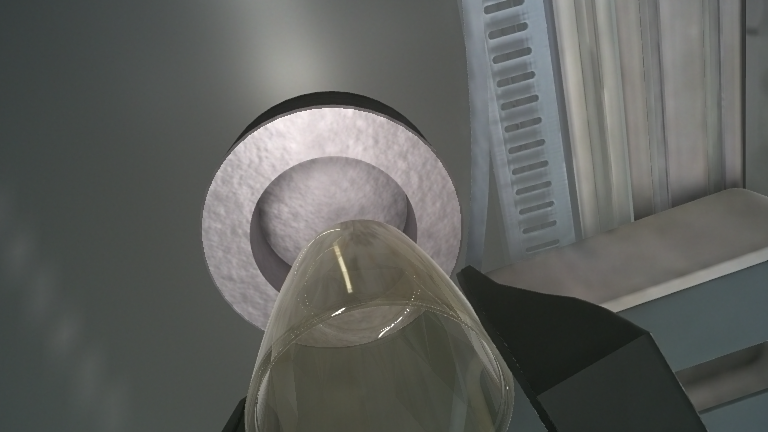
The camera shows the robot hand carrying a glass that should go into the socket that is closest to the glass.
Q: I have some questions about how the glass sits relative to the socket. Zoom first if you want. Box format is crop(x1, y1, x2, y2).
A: crop(170, 52, 550, 432)
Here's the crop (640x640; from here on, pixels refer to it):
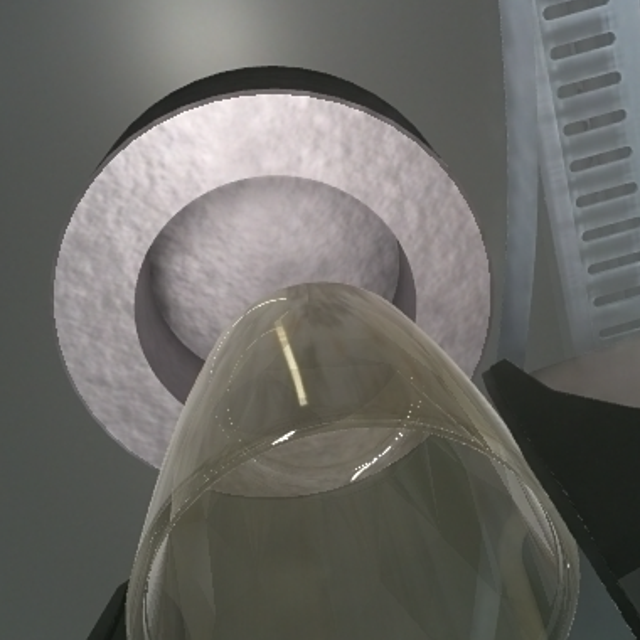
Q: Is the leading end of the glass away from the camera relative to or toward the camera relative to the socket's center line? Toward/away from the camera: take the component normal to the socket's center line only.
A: away
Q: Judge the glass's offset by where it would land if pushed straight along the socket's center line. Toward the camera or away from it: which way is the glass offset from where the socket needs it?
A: Away
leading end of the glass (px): [318, 384]
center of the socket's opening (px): [277, 312]
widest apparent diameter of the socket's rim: 282 px
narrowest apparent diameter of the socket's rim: 259 px
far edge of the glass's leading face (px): [325, 479]
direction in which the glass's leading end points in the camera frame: [-0.12, -0.36, 0.92]
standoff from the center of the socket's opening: 14 mm
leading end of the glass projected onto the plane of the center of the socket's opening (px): [315, 359]
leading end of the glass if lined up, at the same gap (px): [278, 334]
